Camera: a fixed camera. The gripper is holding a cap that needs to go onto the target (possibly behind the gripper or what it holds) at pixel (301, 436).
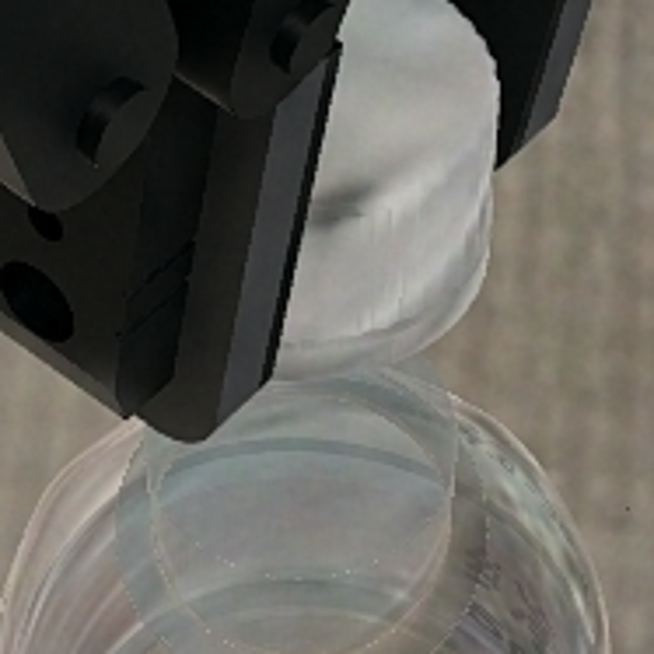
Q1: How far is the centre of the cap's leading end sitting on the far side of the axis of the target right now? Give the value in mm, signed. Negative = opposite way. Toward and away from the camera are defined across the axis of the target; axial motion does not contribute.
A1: 8.4
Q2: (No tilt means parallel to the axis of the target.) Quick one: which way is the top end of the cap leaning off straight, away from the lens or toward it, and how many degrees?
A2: Away from the lens, 15°
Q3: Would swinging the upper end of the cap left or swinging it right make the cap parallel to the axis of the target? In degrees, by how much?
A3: 1° left
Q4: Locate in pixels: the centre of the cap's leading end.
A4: [286, 235]
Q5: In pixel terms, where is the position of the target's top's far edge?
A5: [300, 298]
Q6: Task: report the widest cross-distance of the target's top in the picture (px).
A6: 316
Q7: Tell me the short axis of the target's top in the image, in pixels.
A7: 280
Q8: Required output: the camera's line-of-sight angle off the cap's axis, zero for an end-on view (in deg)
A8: 46
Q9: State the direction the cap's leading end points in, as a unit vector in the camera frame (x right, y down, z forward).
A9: [-0.05, 0.69, 0.72]
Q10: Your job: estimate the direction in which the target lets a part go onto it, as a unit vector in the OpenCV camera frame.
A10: [-0.04, 0.48, 0.88]
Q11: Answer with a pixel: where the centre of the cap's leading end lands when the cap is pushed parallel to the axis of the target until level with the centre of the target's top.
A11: [286, 344]
